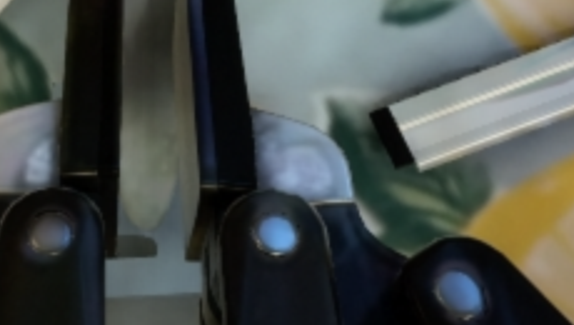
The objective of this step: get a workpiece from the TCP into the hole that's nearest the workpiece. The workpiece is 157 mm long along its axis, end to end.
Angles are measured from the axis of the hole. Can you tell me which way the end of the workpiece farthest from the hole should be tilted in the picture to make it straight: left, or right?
Left
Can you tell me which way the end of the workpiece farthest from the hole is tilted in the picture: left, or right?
Right
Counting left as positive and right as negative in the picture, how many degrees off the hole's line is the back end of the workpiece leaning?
-5°
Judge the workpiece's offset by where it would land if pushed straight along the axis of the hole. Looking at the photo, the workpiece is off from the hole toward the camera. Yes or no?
No
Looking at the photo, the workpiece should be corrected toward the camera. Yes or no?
Yes
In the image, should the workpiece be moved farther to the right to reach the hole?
No
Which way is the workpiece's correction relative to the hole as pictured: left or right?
Left
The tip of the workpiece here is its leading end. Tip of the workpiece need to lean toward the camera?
No
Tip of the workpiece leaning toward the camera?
Yes
